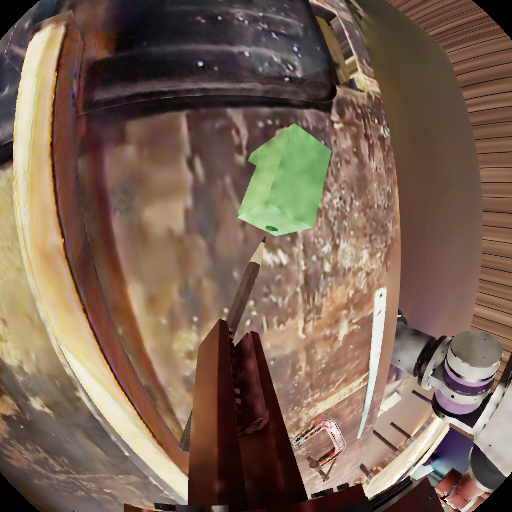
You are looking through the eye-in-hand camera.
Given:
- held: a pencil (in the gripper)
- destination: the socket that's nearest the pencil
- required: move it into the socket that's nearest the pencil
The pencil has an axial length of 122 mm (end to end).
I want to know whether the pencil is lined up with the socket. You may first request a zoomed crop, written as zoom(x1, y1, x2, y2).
zoom(230, 190, 330, 290)
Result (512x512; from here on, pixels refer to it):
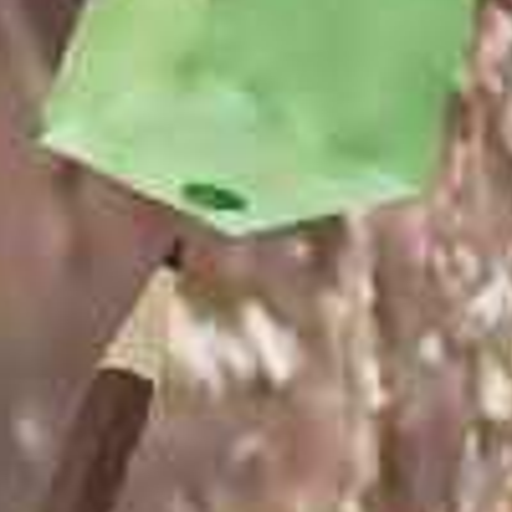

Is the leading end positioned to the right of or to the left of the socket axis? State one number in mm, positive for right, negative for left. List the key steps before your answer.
Leading end at (181, 238), socket at (212, 197)
Gap along the axis ≈ 6.0 mm
Pushed straight in, it lands at (198, 186)
Its miss has a component of 16.4 px left
Scale that way ≈ 9.47 px/mm
Offset = 16.4 / 9.47 = 1.7 mm
Answer: -1.7

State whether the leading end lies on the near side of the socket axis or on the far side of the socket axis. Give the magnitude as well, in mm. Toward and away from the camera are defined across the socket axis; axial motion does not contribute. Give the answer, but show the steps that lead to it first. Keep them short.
Leading end at (181, 238), socket at (212, 197)
Gap along the axis ≈ 6.0 mm
Pushed straight in, it lands at (198, 186)
Its miss has a component of 6.3 px to the near side
Scale that way ≈ 3.11 px/mm
Offset = 6.3 / 3.11 = 2.0 mm
Answer: Near side, 2.0 mm

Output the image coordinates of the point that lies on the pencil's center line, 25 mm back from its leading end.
(96, 461)

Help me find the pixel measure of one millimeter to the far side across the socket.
3.1

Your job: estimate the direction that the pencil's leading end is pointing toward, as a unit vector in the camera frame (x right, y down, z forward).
[0.34, -0.89, 0.30]
